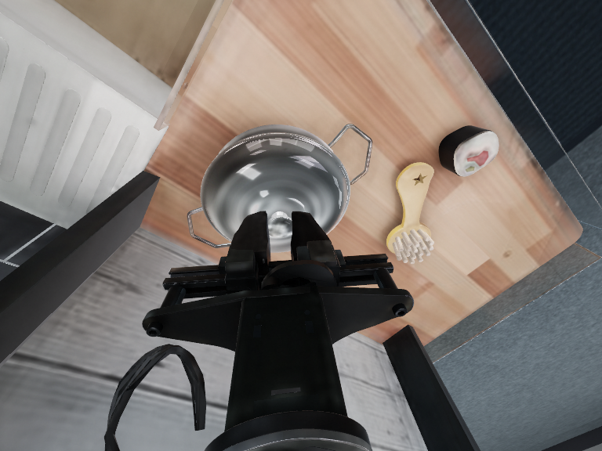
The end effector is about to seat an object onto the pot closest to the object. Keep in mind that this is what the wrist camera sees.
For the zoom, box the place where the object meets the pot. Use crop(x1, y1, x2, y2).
crop(110, 20, 400, 310)
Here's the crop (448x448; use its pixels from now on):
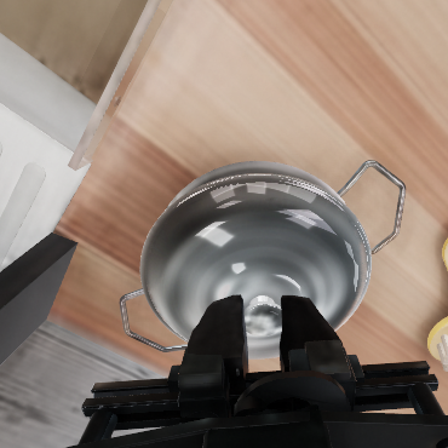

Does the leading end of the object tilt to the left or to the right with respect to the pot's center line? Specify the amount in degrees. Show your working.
Leading end at [260, 283]
20 mm back along its center line: [264, 316]
If it were straight, that would be at [262, 307]
The difference has a component of 0.7 px to the right
At about 2.73 px/mm, that's 0.7 / 2.73 = 0.3 mm
Its rear end leans asin(0.3 / 20) = 1° that way, so its leading end points to the left
So: left, 1°

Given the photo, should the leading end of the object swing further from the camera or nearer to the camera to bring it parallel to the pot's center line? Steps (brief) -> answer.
If it were straight, the object would be seen about 26° from end-on
It's seen about 39° from end-on
Its rear end leans 39 - 26 = 13° further from the camera, so its leading end points nearer to the camera
So: further

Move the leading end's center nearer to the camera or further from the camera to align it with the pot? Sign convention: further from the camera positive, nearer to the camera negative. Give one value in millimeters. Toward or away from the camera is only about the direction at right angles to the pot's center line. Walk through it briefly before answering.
Leading end at [260, 283], pot at [261, 273]
Gap along the axis ≈ 16.7 mm
Pushed straight on, it lands at [259, 266]
Its miss has a component of 7.7 px nearer to the camera
Scale that way ≈ 2.05 px/mm
Offset = 7.7 / 2.05 = 3.8 mm
So: +3.8

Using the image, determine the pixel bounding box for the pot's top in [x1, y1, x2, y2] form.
[150, 161, 364, 358]

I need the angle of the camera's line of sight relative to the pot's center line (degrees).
25°

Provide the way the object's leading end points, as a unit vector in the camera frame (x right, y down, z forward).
[-0.13, -0.69, 0.71]
